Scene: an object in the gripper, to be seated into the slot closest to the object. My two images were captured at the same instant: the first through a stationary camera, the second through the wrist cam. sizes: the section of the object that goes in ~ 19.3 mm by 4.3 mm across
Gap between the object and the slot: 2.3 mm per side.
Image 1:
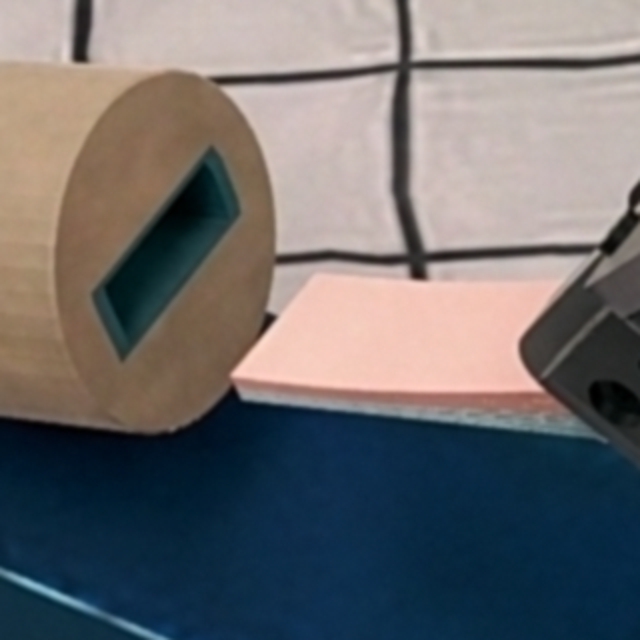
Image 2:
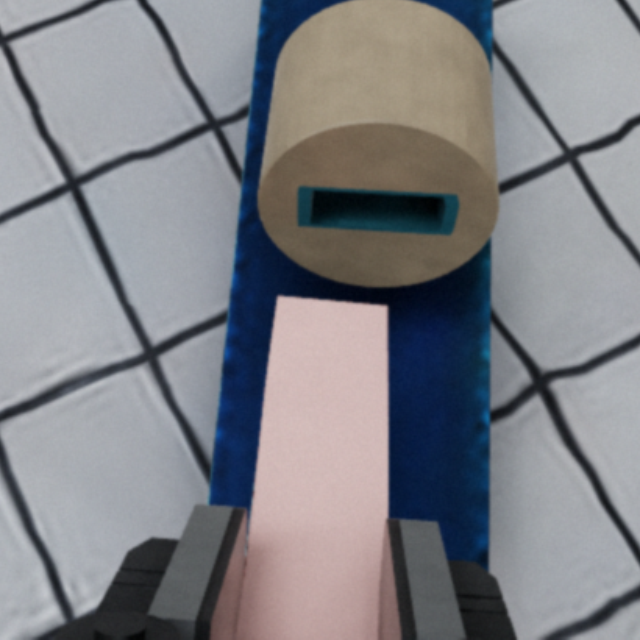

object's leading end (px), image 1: [278, 336]
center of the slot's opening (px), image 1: [168, 251]
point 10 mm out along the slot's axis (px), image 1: [236, 257]
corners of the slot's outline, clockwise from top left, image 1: [206, 158], [232, 216], [129, 345], [102, 287]
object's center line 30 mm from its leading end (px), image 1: [490, 344]
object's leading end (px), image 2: [332, 307]
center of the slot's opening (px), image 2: [377, 211]
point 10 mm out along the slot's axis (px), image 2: [375, 253]
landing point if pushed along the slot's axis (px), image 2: [338, 228]
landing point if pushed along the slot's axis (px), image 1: [154, 323]

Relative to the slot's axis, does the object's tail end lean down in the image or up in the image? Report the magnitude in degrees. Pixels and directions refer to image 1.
up, 3°

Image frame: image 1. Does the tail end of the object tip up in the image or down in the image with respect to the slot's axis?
up

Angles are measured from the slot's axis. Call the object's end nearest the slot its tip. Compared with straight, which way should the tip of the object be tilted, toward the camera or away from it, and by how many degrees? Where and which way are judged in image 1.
Toward the camera, 3°

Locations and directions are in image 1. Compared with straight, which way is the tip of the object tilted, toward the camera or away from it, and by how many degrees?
Away from the camera, 3°

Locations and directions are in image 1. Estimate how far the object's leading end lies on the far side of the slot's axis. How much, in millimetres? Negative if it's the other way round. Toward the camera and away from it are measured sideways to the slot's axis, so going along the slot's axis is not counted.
-1.4

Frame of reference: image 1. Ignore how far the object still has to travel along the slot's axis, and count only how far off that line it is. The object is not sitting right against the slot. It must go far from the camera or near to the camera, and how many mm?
Far from the camera, by 1.4 mm.

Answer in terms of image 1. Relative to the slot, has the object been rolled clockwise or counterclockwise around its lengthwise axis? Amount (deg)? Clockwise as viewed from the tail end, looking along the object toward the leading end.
clockwise, 1°
